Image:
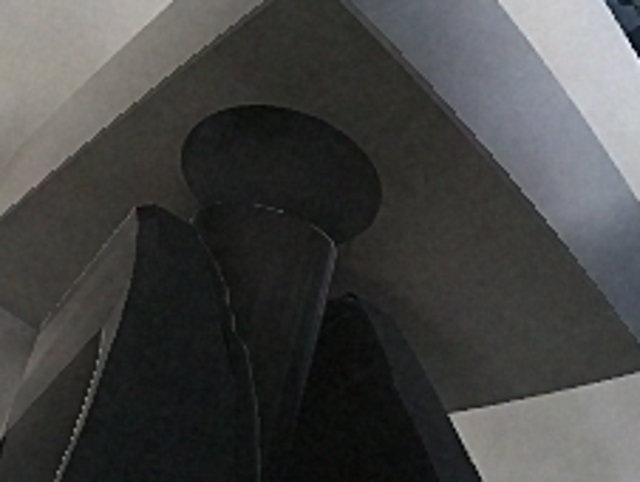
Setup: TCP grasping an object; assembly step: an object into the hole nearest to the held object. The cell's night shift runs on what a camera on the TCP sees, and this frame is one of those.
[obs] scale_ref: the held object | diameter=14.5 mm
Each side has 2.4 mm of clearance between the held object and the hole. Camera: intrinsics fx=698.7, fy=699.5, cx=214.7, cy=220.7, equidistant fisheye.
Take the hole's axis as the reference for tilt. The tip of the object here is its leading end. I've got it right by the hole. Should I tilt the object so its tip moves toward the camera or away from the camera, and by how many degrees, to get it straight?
Tip away from the camera, 11.3°
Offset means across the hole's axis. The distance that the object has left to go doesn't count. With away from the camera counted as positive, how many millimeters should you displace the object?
-4.9 mm
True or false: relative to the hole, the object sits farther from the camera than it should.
True
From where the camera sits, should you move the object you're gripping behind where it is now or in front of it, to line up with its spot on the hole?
In front
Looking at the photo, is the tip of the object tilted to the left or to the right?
To the left.
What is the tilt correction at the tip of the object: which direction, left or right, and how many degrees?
Right, 2.5°
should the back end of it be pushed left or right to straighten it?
left
